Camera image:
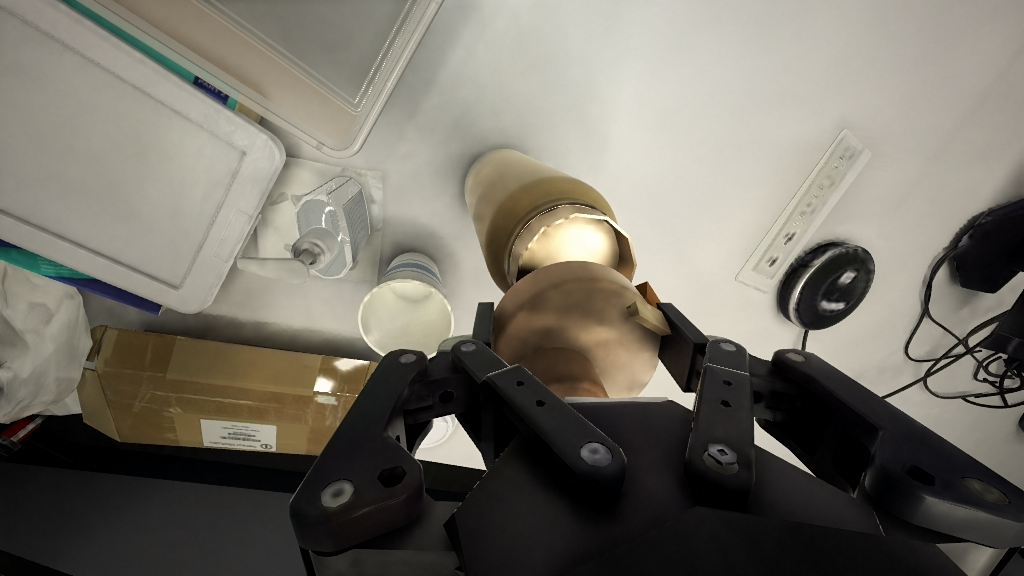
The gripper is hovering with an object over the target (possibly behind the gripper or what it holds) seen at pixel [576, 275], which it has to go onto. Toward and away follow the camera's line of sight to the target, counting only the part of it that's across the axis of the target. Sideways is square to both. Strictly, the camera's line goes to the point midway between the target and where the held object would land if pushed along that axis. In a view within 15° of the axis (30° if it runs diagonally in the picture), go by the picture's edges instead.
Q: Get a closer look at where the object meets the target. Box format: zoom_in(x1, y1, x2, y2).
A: zoom_in(450, 130, 750, 430)
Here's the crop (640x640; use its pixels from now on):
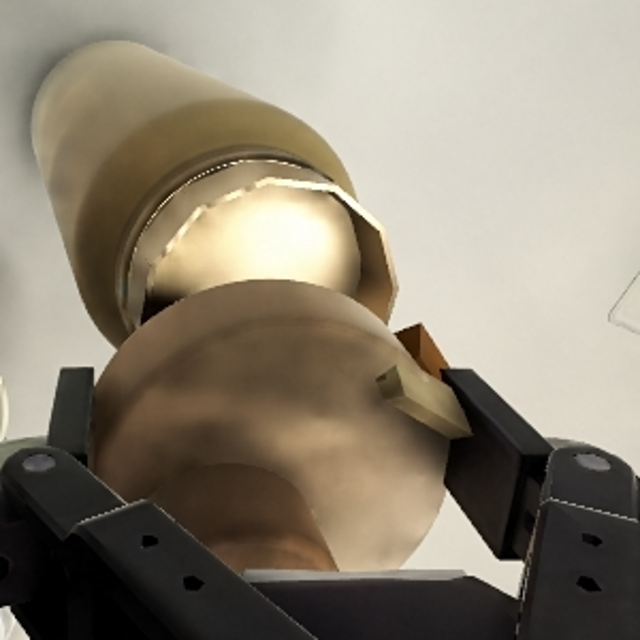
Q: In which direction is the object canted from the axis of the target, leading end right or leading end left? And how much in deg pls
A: 3 degrees right
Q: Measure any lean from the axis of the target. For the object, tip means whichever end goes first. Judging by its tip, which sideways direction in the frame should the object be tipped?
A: Left
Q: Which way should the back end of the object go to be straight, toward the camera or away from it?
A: Away from the camera, by 5°.
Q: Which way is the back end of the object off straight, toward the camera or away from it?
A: Toward the camera, by 5°.
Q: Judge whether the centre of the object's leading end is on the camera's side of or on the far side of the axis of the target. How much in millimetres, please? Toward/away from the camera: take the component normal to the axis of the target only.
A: 7.9 mm to the far side
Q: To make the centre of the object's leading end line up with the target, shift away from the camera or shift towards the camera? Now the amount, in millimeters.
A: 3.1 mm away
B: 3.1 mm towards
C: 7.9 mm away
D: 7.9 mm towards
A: D
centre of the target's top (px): (270, 310)
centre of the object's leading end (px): (251, 436)
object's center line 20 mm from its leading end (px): (274, 487)
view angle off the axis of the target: 31 degrees
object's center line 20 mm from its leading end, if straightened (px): (282, 489)
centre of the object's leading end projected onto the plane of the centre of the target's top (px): (218, 380)
